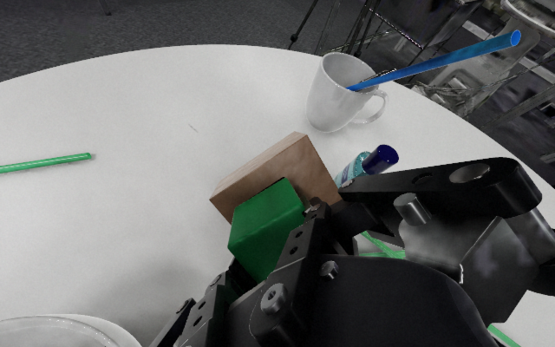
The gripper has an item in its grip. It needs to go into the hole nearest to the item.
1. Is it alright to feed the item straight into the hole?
Not yet. Roll the item 3 degrees anticlockwise, as seen from its back end. Shift the item 3.1 mm away from the viewer. Then push it straight in.

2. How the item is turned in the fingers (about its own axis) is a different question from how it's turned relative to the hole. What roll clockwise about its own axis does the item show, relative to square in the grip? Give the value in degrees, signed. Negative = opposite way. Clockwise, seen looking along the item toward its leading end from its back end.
7

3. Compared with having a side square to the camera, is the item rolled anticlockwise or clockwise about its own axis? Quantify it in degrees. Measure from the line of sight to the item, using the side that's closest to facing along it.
anticlockwise, 18 degrees
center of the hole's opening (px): [275, 213]
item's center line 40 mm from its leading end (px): [282, 245]
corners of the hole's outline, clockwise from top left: [235, 208], [284, 175], [313, 218], [267, 247]
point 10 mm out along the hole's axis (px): [276, 219]
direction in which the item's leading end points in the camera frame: [-0.13, -0.28, 0.95]
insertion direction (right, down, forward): [-0.11, -0.27, 0.95]
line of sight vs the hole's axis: 29 degrees
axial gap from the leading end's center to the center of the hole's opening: 7.4 mm
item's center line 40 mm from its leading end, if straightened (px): [281, 244]
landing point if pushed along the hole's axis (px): [274, 210]
